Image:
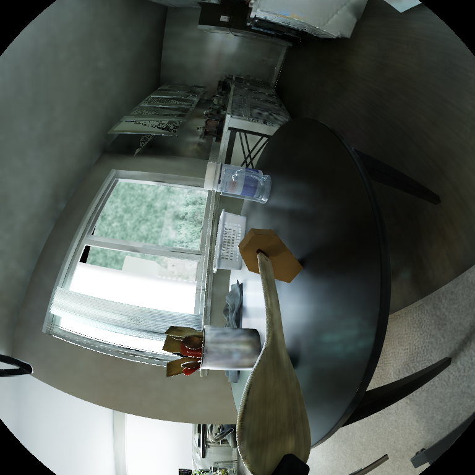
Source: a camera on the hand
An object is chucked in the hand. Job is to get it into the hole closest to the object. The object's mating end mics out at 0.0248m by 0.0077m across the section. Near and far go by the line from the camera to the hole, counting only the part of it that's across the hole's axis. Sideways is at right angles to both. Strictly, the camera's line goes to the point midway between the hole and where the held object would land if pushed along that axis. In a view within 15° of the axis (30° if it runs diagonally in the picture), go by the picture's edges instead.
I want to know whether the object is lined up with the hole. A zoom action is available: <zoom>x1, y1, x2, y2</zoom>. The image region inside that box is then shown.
<zoom>230, 210, 330, 310</zoom>
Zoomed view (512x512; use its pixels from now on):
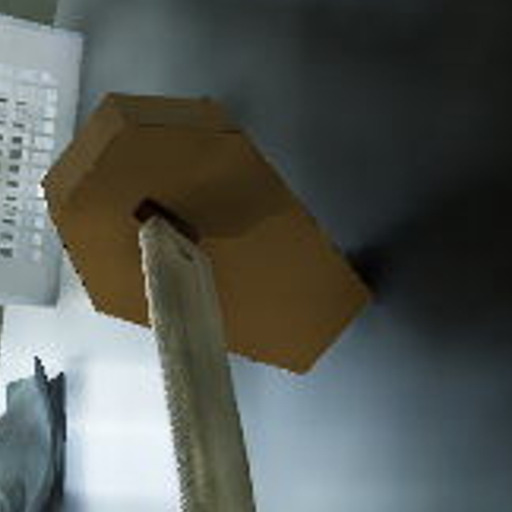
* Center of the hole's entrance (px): (168, 225)
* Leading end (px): (174, 241)
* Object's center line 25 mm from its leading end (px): (177, 275)
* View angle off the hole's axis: 29.1 degrees
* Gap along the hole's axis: 8.1 mm
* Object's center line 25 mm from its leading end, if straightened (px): (192, 278)
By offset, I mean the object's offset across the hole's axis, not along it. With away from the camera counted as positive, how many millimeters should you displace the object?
-1.9 mm
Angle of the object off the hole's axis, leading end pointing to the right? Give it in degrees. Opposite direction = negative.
7.9
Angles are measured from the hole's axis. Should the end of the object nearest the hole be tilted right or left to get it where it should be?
left
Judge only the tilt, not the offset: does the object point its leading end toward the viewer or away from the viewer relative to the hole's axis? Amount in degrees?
Away, 7.6 degrees
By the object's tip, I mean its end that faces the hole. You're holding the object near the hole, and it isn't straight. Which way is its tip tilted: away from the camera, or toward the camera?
away
